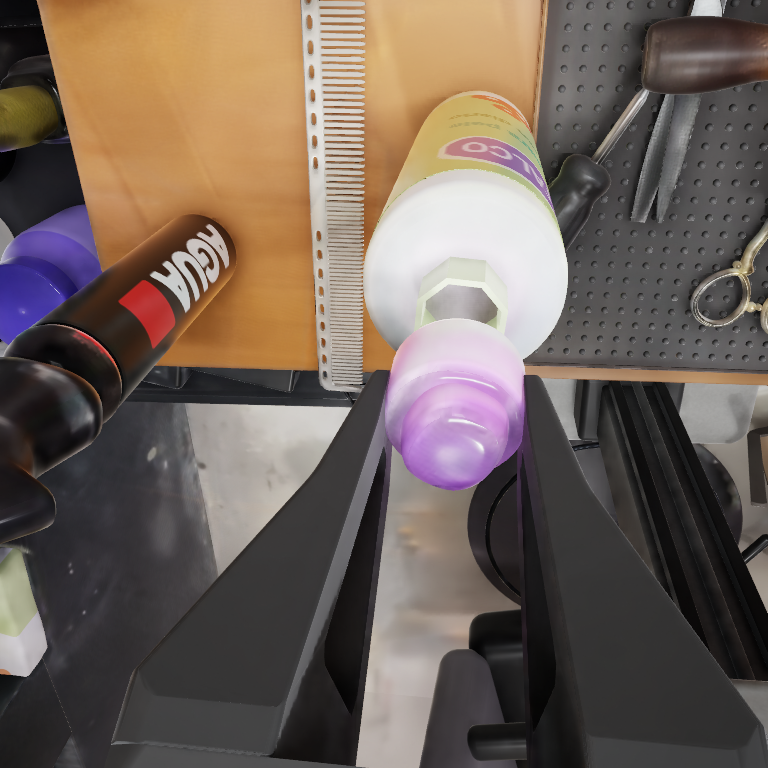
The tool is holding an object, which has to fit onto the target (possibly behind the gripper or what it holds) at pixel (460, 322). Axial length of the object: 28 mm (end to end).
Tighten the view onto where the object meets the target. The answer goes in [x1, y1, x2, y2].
[380, 230, 650, 500]
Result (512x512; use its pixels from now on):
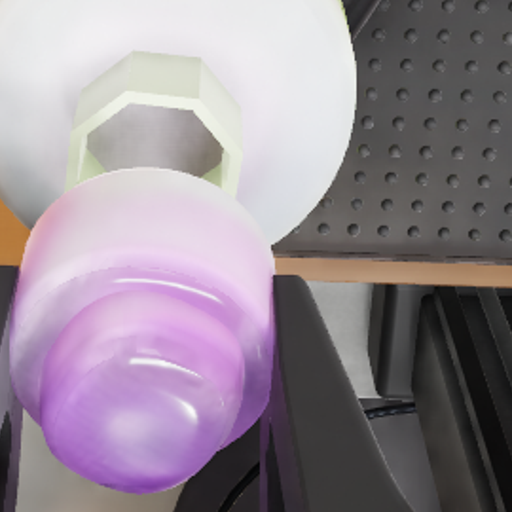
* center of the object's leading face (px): (147,271)
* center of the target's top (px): (152,175)
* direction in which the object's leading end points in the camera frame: [0.14, -0.58, 0.80]
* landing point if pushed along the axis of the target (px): (153,195)
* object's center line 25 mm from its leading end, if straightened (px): (138,398)

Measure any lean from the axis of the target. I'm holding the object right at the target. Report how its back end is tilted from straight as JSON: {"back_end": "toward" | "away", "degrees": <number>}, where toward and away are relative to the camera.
{"back_end": "away", "degrees": 6}

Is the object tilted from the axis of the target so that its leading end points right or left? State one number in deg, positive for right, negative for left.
0

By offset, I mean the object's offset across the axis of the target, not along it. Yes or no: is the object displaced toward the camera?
No
